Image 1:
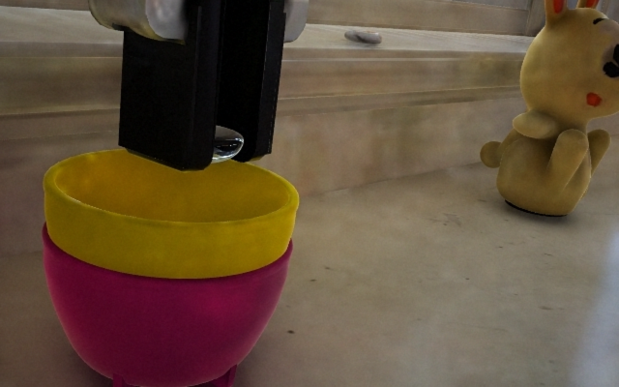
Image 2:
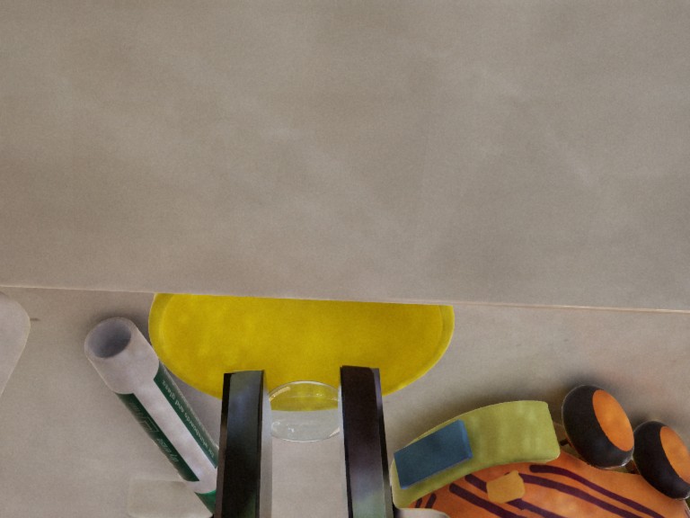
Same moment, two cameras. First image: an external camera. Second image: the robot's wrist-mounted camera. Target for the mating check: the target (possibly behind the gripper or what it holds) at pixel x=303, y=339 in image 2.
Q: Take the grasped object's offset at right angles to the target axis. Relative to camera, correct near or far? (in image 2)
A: Near
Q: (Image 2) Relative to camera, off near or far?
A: Far
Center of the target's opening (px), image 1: [176, 181]
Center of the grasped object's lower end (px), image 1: [201, 159]
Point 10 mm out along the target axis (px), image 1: [179, 140]
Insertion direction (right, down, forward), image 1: [-0.13, 0.95, 0.29]
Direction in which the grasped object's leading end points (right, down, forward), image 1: [-0.11, 0.95, 0.28]
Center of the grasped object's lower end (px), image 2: [304, 392]
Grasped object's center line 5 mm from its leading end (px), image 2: [304, 414]
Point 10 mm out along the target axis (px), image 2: [304, 384]
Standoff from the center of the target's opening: 7.2 mm
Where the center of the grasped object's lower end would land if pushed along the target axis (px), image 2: [303, 360]
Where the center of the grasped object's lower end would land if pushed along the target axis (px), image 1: [198, 190]
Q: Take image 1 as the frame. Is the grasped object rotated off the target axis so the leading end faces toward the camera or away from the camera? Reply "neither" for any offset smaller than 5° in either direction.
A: neither
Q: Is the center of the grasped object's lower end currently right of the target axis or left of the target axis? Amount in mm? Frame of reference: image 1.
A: Right, 5.4 mm
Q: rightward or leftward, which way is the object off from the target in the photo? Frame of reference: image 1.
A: rightward
